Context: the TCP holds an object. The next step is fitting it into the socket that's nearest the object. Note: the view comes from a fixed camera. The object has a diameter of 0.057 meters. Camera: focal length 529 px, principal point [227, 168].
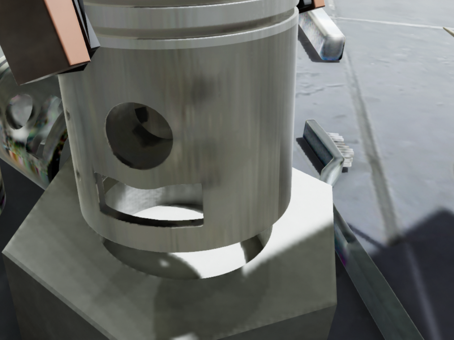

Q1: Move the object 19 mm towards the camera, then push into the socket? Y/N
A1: No. That move goes the wrong way. Tilt the object's top 5° right and 8° towards the camera, pivoting on its lower end. Shift the object 19 mm away from the camera. Then guide it straight in.
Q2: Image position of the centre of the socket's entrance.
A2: [185, 214]
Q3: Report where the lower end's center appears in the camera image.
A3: [186, 191]
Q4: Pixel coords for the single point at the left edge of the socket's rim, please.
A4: [96, 211]
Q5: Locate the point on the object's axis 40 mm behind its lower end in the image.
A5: [177, 47]
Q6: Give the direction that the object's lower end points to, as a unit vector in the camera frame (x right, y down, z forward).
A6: [0.02, 0.89, 0.46]
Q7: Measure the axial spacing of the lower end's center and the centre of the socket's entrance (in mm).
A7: 24 mm
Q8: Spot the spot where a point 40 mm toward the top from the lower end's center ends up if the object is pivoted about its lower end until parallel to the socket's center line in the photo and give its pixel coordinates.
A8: [192, 54]
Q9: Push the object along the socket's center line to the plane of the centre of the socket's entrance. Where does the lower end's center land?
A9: [184, 254]
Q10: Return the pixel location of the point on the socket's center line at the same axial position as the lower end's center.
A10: [187, 153]
